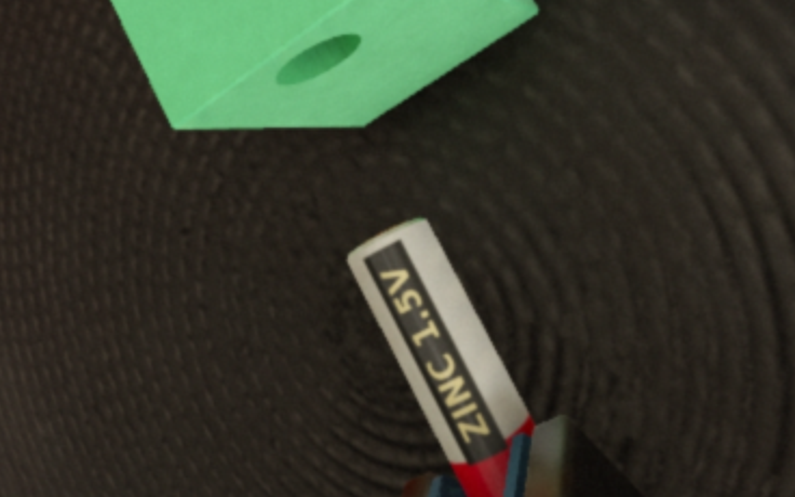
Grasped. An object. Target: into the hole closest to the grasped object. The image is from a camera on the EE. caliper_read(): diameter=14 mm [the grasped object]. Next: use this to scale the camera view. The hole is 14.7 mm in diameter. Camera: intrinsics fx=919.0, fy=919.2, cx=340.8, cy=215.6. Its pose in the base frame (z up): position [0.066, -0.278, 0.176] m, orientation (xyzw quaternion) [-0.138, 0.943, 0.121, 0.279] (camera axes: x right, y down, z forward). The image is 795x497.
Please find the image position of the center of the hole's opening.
[318, 60]

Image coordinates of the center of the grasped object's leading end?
[383, 234]

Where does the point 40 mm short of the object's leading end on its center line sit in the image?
[505, 468]

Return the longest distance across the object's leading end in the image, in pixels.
90 px

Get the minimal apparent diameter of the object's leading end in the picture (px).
9 px

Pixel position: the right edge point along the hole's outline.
[361, 37]

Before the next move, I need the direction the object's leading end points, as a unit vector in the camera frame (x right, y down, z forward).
[-0.45, -0.88, 0.14]

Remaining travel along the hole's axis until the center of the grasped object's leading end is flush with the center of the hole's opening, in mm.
28.1 mm

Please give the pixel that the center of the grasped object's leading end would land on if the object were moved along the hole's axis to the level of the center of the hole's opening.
[305, 80]

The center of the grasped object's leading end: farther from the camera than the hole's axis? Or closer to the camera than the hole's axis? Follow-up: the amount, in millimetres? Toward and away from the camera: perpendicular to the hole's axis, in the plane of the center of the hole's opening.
Farther, 6.1 mm

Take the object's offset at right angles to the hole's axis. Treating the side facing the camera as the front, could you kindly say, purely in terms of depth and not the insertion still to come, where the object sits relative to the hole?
Behind it

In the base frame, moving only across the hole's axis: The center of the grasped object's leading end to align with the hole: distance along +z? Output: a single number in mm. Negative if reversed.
3.4

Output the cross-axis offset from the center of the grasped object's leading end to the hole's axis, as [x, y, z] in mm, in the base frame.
[-4.2, -4.4, 3.4]

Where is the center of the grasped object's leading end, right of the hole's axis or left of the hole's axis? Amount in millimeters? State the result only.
Left, 3.3 mm

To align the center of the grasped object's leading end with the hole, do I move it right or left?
Right
